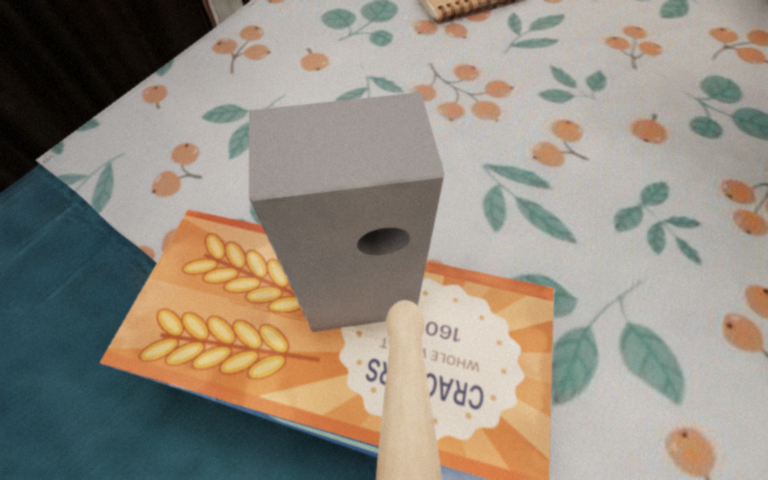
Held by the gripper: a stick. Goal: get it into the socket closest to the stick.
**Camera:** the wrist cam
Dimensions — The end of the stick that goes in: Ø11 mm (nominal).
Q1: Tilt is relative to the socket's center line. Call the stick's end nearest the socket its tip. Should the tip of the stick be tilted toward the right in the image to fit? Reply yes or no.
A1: no

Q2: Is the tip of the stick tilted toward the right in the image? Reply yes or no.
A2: yes

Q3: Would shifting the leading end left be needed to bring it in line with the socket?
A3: Yes

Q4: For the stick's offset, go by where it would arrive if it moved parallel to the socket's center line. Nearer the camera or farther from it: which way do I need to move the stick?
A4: Nearer the camera.

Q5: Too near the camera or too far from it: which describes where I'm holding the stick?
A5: Too far from it.

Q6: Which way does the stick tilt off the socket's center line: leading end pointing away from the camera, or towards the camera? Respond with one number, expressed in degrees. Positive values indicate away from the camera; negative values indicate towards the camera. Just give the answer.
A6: +17

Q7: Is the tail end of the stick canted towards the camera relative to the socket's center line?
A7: Yes
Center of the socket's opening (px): (383, 242)
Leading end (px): (404, 303)
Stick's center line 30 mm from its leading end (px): (407, 401)
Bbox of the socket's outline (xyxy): [357, 227, 410, 255]
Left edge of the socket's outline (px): (357, 247)
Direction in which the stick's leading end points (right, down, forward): [0.02, -0.70, 0.71]
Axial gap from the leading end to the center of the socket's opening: 0.0185 m
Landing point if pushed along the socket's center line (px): (394, 249)
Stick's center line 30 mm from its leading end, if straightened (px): (425, 409)
